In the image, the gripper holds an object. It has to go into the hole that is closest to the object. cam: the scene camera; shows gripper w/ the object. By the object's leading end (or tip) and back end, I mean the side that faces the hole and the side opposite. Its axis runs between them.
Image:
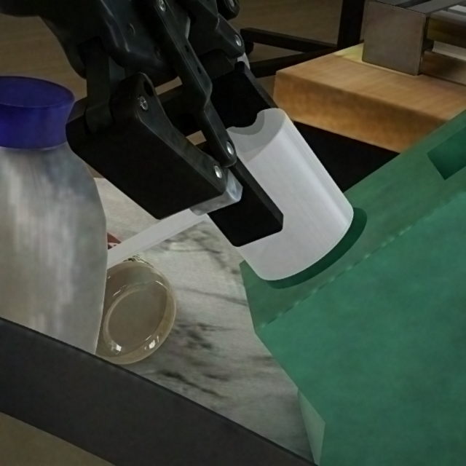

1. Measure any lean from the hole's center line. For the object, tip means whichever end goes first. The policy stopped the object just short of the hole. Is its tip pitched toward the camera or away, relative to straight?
Its tip is pitched away from the camera.

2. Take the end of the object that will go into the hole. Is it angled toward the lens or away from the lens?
Away from the lens

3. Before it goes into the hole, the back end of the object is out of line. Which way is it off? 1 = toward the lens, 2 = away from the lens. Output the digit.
1

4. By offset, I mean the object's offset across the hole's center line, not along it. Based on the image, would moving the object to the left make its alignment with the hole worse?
Yes

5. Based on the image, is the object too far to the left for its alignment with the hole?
Yes

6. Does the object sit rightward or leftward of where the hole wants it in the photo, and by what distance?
Leftward, 1.9 mm

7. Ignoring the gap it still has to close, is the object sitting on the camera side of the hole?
No

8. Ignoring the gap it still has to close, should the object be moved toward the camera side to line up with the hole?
Yes
